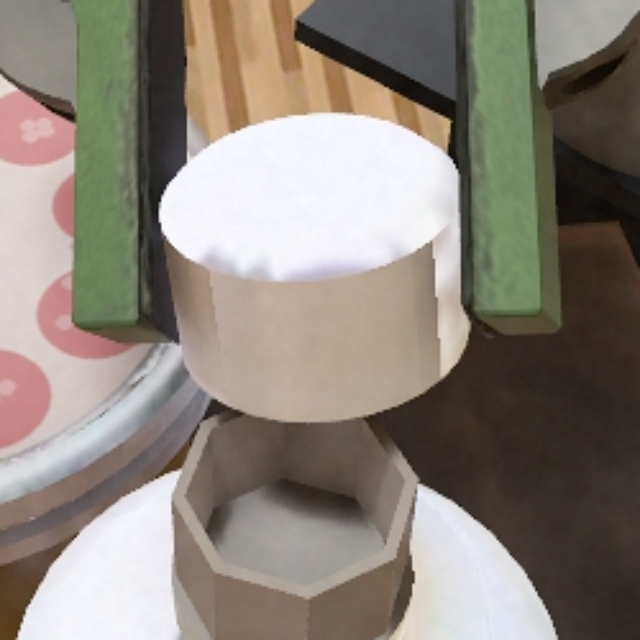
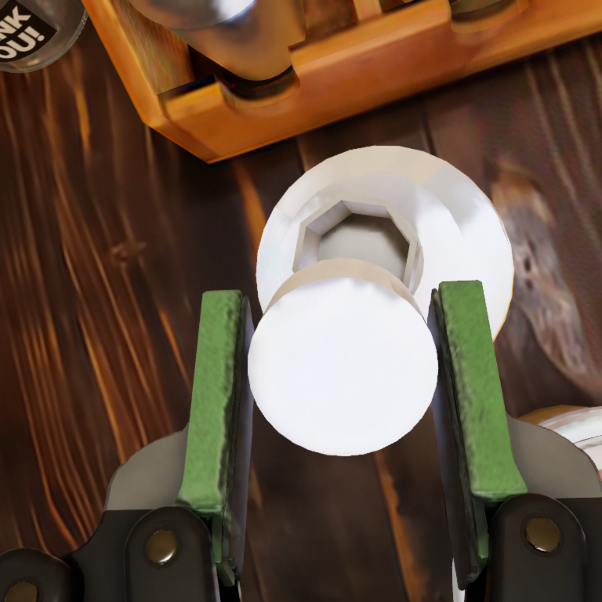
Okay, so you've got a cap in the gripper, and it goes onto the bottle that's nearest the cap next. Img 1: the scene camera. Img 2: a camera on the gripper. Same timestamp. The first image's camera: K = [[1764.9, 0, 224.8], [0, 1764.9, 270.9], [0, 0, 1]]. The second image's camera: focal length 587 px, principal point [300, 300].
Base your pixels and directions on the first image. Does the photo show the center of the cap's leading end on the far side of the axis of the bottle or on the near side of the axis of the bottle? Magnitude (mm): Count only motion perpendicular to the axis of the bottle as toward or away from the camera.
Far side, 17.1 mm

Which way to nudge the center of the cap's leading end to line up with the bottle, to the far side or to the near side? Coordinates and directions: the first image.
Near side

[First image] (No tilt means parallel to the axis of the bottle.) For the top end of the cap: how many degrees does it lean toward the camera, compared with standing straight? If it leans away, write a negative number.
-16°

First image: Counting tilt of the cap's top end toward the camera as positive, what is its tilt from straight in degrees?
-16°

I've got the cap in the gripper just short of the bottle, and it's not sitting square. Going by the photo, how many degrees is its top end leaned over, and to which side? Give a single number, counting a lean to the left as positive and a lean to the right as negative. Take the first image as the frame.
7°

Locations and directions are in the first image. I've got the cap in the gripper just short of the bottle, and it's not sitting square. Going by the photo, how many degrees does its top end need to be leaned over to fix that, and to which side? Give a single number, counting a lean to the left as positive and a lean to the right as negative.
-7°
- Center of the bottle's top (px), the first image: [295, 487]
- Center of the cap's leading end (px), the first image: [324, 331]
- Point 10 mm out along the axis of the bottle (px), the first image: [297, 437]
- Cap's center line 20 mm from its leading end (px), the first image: [308, 183]
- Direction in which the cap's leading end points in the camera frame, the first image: [0.12, 0.82, 0.55]
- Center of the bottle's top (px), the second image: [352, 255]
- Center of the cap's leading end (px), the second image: [342, 337]
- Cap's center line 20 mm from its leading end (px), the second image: [341, 373]
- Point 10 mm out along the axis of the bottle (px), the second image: [345, 251]
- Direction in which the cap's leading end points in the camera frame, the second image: [0.08, -0.25, 0.97]
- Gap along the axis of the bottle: 6.5 mm
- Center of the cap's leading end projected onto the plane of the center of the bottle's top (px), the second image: [347, 336]
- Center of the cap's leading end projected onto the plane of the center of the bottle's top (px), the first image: [322, 365]

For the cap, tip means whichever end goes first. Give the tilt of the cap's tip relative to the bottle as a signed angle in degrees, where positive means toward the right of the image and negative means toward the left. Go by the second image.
-8°

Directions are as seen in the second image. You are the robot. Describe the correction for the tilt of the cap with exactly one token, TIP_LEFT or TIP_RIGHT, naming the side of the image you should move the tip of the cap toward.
TIP_RIGHT
